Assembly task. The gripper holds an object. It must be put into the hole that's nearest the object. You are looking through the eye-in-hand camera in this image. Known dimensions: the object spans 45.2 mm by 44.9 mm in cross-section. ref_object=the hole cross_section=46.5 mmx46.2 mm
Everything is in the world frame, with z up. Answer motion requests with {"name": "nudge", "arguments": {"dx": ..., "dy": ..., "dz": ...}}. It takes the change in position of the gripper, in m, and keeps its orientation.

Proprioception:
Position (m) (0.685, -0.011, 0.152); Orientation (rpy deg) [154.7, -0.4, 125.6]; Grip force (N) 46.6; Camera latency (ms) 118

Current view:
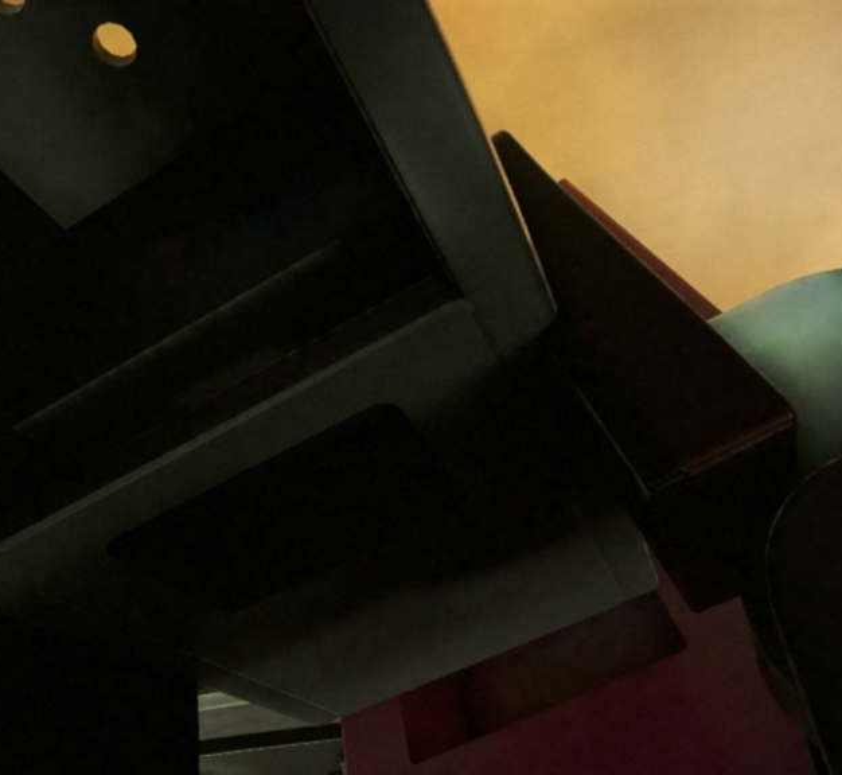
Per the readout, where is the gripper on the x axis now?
0.685
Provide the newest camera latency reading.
118 ms
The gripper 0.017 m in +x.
{"name": "nudge", "arguments": {"dx": 0.017, "dy": 0.000, "dz": 0.000}}
